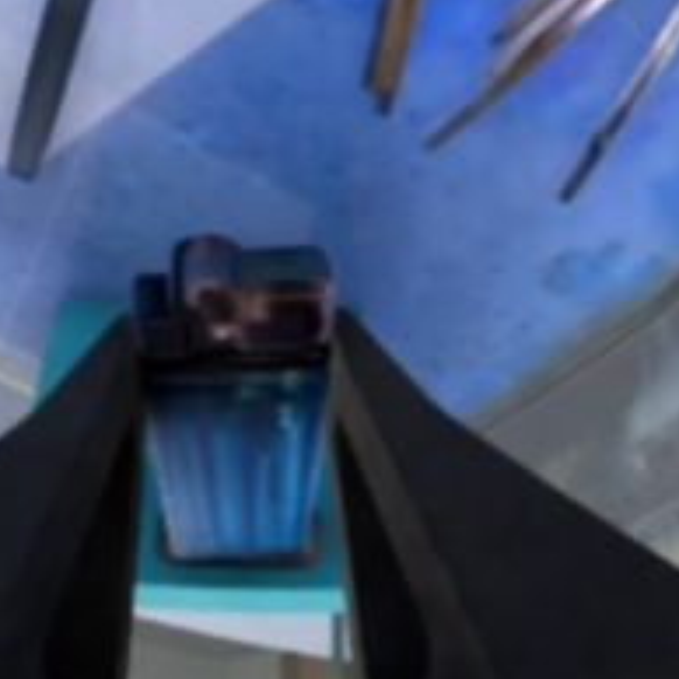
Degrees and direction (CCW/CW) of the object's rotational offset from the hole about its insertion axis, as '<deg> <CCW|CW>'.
5 CCW
